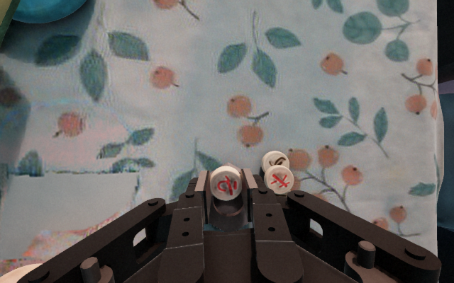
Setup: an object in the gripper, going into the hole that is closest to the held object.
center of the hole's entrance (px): (229, 200)
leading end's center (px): (225, 180)
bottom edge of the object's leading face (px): (225, 194)
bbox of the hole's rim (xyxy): [212, 184, 245, 216]
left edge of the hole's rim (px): (212, 200)
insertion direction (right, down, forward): [-0.01, 0.00, 1.00]
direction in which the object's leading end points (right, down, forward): [-0.02, -0.21, 0.98]
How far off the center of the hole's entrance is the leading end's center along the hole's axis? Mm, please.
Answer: Unclear from this far: roughly 0 to 14 mm. A closer look would settle it.
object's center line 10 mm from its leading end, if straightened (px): (225, 183)
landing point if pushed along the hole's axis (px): (225, 179)
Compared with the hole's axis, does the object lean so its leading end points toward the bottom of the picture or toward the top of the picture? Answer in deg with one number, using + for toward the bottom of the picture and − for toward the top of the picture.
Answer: -12
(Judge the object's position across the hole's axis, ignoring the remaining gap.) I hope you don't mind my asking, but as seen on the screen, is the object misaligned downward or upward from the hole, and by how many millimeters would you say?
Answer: Upward, 17 mm
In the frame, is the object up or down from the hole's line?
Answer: It's up from the line in the frame.
